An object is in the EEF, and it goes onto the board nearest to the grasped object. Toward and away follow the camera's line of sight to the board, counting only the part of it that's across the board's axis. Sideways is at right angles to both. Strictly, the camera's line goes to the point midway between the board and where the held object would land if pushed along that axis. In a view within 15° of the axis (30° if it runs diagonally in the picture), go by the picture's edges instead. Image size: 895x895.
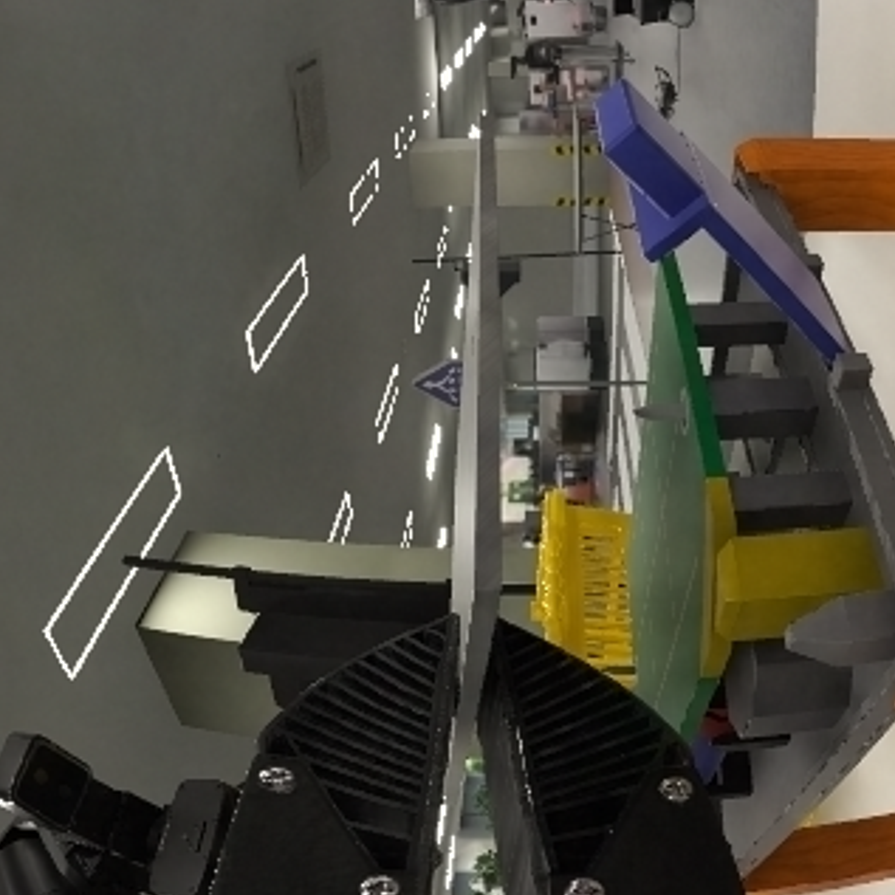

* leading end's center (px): (476, 495)
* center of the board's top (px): (656, 570)
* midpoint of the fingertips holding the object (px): (469, 670)
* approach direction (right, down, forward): [0.99, -0.02, -0.12]
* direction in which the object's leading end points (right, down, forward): [1.00, 0.05, 0.00]
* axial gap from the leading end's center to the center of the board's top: 45.6 mm
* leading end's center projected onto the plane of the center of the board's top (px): (659, 493)

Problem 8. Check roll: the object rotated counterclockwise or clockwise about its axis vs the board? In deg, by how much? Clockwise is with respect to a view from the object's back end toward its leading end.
clockwise, 5 degrees

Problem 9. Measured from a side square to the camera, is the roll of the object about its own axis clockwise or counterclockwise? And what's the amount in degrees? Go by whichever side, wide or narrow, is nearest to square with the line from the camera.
counterclockwise, 34 degrees

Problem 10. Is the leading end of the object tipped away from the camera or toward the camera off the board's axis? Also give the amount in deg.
away, 8 degrees

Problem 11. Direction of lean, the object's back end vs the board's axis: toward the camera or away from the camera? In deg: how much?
toward, 8 degrees

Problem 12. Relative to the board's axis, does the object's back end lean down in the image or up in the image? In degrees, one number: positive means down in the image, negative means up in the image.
-1
